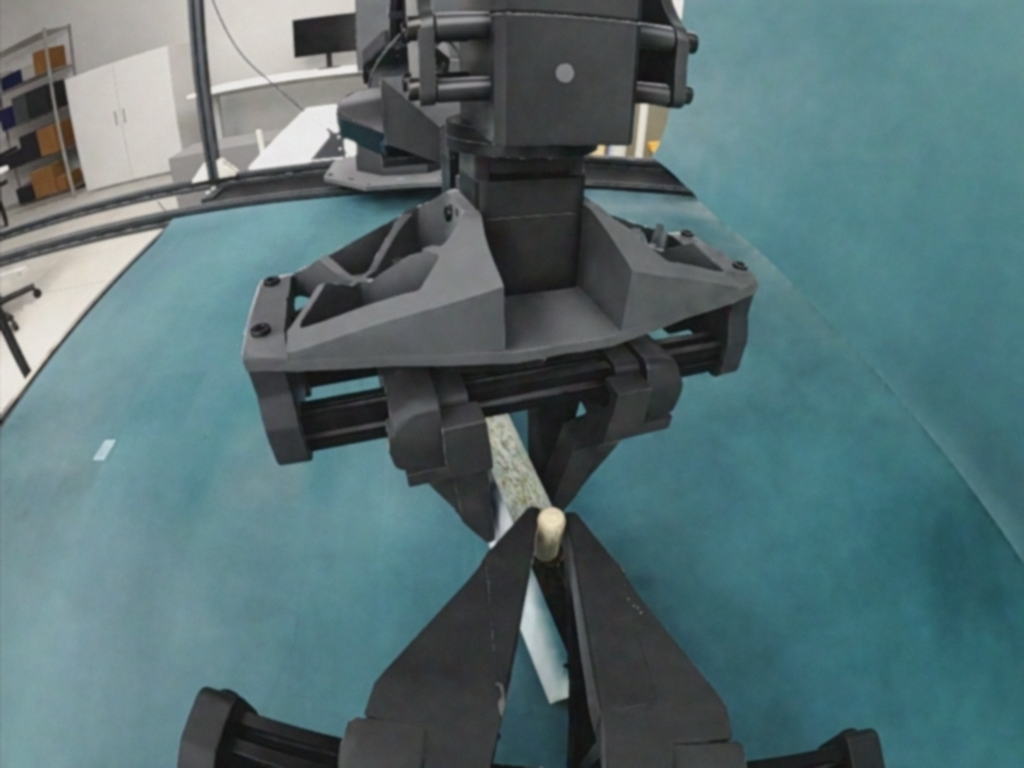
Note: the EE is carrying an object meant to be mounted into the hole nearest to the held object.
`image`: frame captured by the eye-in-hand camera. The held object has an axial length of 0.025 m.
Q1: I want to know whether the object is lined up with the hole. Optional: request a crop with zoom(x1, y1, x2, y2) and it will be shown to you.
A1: zoom(470, 460, 590, 580)
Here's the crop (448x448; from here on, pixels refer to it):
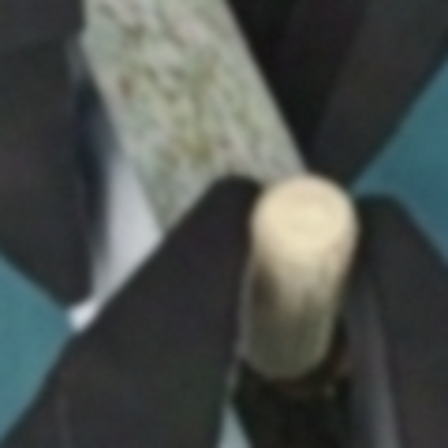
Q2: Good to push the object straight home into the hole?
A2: Not yet. Swing the object's back end 7° away from the camera, pivoting on its leading end. Shift the object 2.4 mm right. Then push it straight in.
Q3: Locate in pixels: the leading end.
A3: (279, 345)
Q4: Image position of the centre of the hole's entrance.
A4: (305, 359)
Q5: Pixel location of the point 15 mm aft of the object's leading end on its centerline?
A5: (296, 267)
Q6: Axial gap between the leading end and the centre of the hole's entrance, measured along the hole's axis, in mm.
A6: 1.5 mm
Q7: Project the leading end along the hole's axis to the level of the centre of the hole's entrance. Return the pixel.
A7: (278, 354)
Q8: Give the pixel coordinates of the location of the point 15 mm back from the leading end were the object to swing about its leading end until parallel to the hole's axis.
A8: (295, 248)
